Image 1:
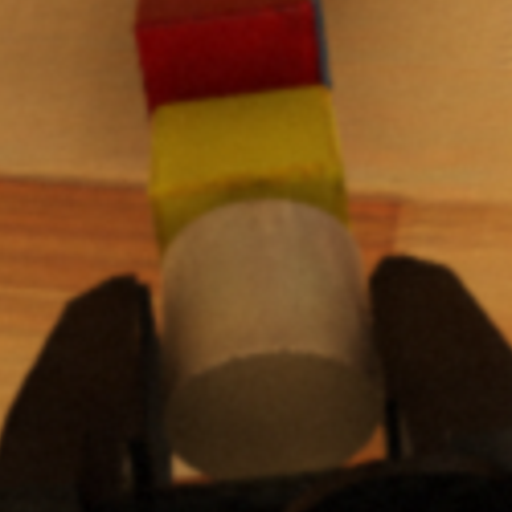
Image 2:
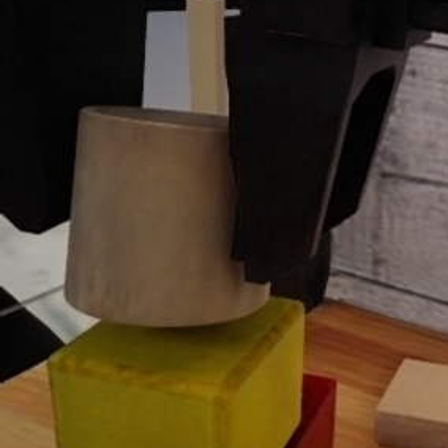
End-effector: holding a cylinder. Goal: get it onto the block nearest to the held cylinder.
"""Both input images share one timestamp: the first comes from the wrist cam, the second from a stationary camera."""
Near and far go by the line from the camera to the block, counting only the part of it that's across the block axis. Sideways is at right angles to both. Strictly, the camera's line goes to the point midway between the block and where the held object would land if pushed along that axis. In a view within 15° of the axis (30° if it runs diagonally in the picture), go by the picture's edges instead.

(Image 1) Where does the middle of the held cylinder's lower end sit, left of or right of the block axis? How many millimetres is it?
0 mm

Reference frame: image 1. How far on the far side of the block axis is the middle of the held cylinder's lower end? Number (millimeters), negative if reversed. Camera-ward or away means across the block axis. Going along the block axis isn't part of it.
-3

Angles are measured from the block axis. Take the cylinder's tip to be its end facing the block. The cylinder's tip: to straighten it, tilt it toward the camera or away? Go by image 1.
Away, by 12.8°.
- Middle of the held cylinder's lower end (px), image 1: (262, 270)
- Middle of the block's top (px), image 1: (258, 261)
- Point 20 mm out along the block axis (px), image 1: (263, 336)
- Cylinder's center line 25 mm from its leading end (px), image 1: (271, 400)
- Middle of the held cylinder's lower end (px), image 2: (172, 294)
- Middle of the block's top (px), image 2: (188, 322)
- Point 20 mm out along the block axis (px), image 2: (183, 214)
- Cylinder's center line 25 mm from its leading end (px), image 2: (189, 142)
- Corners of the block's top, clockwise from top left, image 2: (40, 357), (162, 271), (305, 295), (223, 391)
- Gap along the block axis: 7 mm
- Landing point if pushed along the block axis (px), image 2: (175, 330)
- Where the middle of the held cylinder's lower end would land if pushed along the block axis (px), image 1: (260, 245)
